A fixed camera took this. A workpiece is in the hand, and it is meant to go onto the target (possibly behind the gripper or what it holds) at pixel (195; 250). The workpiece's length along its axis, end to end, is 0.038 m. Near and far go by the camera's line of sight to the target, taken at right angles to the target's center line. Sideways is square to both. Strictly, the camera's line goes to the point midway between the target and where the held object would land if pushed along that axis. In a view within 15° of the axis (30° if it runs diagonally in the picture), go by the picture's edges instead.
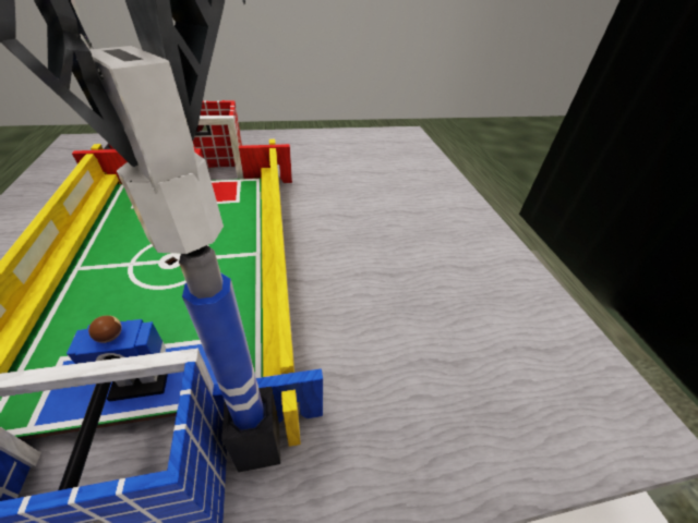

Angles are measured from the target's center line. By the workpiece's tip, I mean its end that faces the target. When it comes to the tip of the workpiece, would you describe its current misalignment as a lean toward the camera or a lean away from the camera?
Toward

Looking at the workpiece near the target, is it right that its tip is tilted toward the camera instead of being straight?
Yes

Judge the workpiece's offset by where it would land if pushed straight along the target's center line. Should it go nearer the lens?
Yes
